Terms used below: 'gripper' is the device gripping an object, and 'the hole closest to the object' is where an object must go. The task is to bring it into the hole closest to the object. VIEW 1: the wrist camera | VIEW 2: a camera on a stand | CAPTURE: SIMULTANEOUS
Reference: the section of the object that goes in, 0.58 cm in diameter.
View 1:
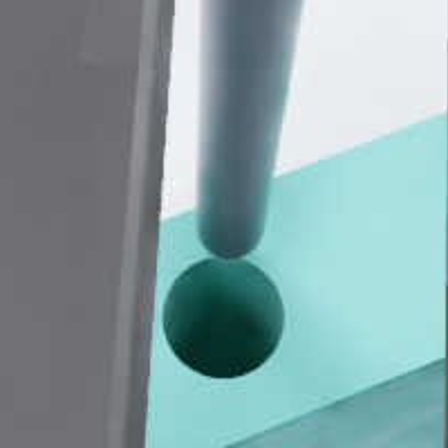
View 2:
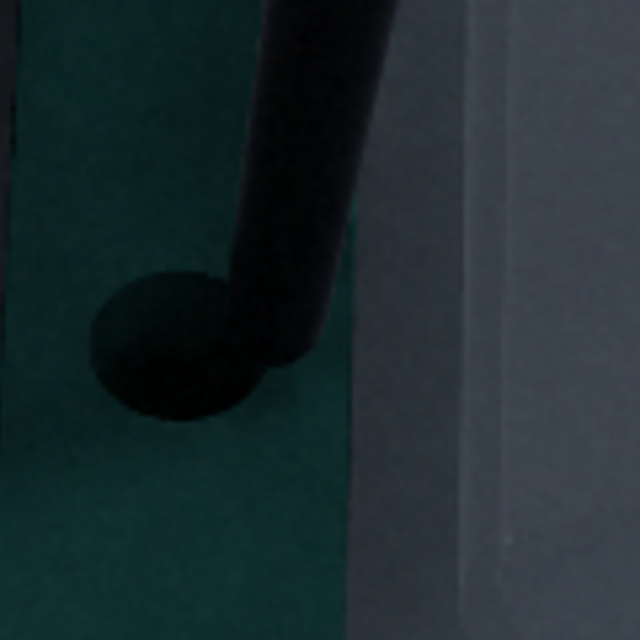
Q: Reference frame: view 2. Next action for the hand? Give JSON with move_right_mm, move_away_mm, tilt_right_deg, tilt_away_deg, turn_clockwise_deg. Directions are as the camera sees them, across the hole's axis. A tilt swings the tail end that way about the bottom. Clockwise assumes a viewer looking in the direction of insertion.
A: {"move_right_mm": -3.9, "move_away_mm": 1.9, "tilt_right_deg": -5, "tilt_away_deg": 2, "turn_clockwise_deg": 0}
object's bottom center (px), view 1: (228,238)
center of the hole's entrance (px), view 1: (223,316)
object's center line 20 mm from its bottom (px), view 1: (241,108)
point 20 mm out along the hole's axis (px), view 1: (235,224)
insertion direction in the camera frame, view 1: [-0.07, 0.51, 0.86]
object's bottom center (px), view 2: (269,344)
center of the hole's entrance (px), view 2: (179,345)
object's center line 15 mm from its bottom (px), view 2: (303,156)
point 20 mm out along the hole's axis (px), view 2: (182,80)
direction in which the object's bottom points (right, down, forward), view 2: [-0.11, 0.56, 0.82]
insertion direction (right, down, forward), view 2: [-0.03, 0.59, 0.80]
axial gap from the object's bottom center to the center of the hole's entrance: 3 mm
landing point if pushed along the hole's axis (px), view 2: (268,382)
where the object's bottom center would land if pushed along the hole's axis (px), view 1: (227,251)
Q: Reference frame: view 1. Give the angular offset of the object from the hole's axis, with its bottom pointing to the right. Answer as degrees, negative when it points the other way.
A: 1
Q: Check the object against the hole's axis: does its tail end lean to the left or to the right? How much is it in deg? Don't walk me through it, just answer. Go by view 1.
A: 1° left
